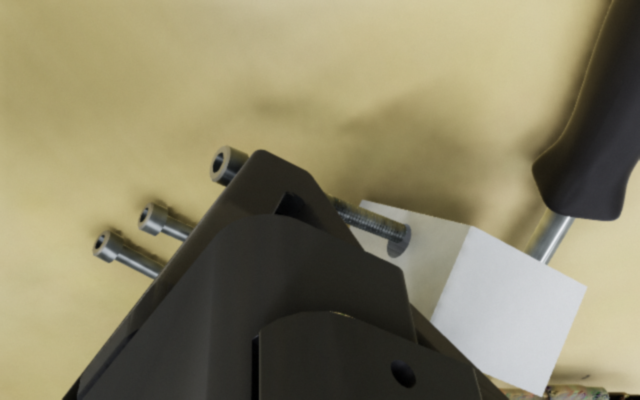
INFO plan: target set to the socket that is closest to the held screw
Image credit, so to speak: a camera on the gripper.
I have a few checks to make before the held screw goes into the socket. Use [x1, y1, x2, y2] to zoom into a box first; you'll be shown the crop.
[320, 170, 460, 310]
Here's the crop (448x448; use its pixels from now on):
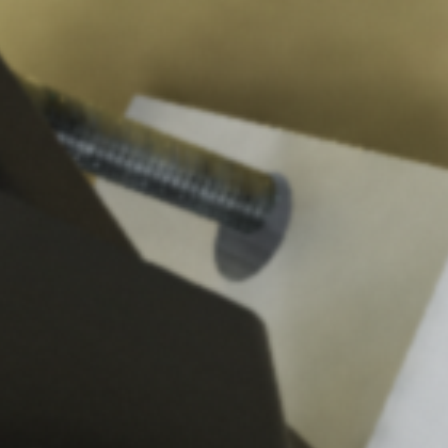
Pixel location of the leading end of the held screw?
(259, 204)
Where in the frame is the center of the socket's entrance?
(252, 226)
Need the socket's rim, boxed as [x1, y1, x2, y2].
[214, 171, 292, 281]
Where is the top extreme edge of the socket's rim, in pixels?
(279, 172)
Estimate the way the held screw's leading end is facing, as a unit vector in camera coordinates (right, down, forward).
[0.80, 0.31, 0.51]
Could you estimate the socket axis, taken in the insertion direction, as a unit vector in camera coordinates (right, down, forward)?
[0.81, 0.40, 0.43]
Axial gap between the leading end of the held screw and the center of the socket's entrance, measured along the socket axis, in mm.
1.3 mm
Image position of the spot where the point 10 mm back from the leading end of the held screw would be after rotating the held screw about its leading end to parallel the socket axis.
(158, 154)
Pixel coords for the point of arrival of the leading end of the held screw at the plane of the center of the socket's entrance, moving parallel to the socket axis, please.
(272, 210)
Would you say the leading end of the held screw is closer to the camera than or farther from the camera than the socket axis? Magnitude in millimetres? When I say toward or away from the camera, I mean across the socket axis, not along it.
1.5 mm closer
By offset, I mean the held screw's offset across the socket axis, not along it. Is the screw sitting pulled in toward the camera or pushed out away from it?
Pulled in toward the camera, 1.5 mm.
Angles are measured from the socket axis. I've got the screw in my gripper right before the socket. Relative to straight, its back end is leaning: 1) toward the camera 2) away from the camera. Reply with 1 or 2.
1
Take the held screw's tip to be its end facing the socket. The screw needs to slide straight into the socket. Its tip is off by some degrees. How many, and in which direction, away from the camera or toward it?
5 degrees, away from the camera.
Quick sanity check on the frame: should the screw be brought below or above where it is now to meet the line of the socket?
Below
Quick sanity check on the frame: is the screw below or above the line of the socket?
Above
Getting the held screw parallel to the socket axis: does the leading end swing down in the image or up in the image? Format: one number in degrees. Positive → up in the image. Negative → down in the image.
-4
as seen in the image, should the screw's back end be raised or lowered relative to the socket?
it should be raised.
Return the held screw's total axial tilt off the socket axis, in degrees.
7
